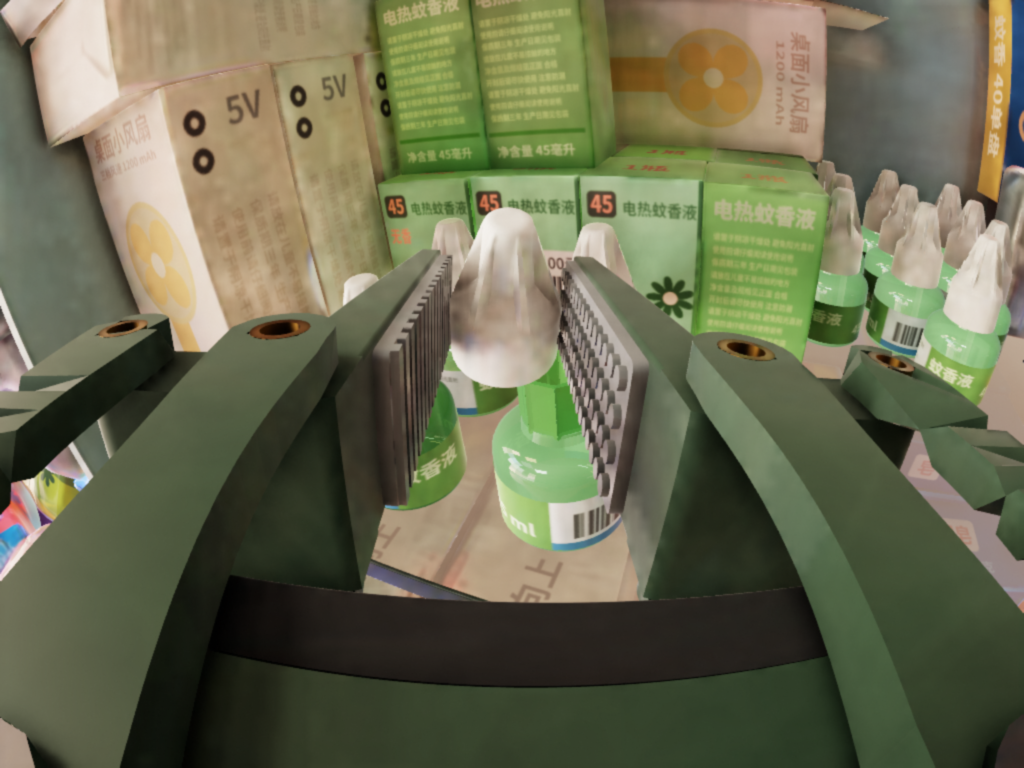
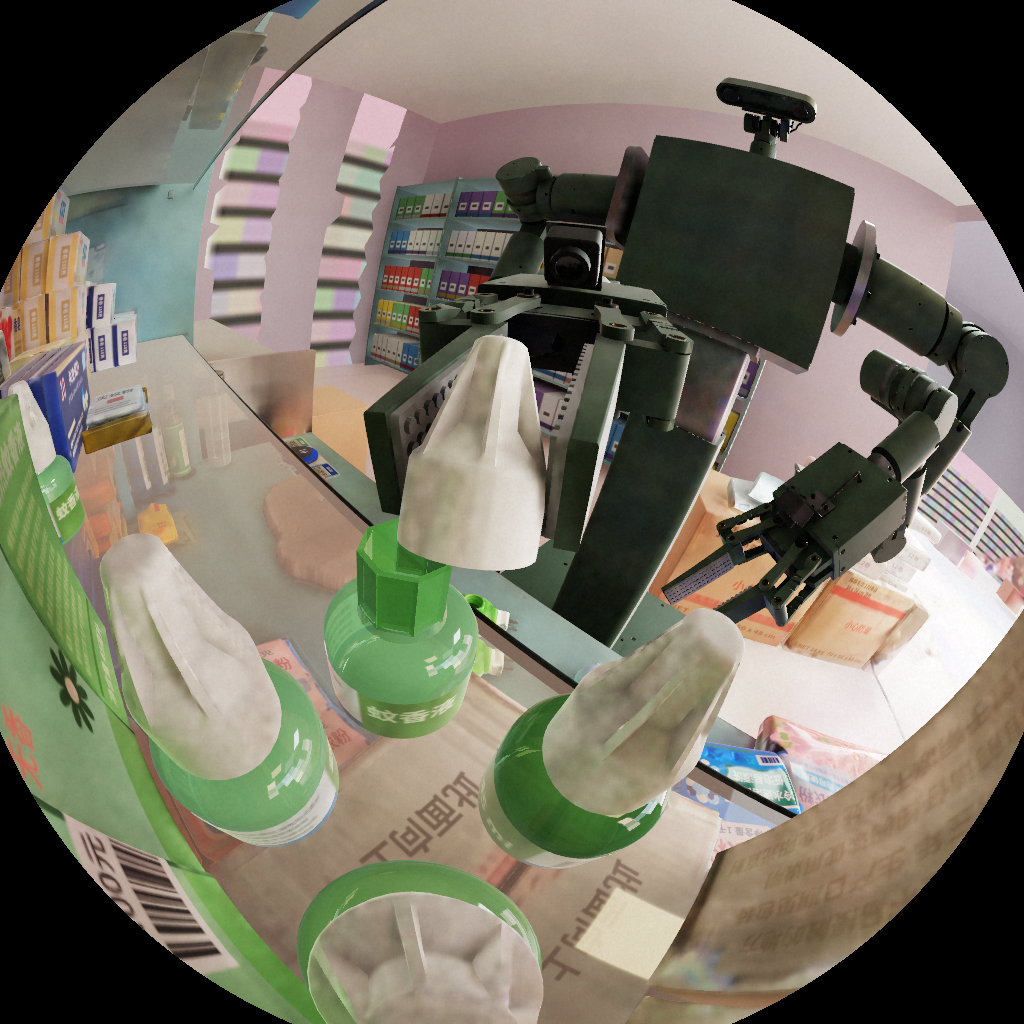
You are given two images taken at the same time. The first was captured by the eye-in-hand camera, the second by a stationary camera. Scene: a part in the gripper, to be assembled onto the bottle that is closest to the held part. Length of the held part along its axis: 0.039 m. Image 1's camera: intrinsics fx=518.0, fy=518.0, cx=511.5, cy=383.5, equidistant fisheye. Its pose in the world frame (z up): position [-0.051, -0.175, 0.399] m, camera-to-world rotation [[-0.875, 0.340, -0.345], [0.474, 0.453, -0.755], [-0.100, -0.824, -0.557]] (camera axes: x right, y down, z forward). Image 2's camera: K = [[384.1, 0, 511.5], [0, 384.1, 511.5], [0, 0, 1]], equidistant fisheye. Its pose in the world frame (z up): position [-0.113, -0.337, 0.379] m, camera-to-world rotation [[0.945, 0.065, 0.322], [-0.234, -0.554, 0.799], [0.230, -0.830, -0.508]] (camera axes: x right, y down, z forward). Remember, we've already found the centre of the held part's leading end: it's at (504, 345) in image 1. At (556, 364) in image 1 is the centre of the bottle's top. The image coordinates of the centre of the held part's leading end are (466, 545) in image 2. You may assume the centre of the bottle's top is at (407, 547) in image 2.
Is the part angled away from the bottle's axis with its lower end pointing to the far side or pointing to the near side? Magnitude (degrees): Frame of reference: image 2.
Near side, 21 deg

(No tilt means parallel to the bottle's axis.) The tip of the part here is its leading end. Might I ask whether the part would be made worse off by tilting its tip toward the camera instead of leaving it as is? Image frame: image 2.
Yes

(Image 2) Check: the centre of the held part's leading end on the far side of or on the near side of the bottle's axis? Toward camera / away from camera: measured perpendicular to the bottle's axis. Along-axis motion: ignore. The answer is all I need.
Near side
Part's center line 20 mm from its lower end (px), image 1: (506, 287)
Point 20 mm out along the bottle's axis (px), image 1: (551, 294)
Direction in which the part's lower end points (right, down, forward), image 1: [-0.03, 0.60, 0.80]
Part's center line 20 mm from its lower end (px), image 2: (483, 441)
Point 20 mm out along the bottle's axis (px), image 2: (416, 461)
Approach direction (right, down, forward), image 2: [-0.23, 0.83, 0.51]
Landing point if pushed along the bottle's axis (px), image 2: (461, 571)
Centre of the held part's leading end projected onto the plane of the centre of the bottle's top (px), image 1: (507, 367)
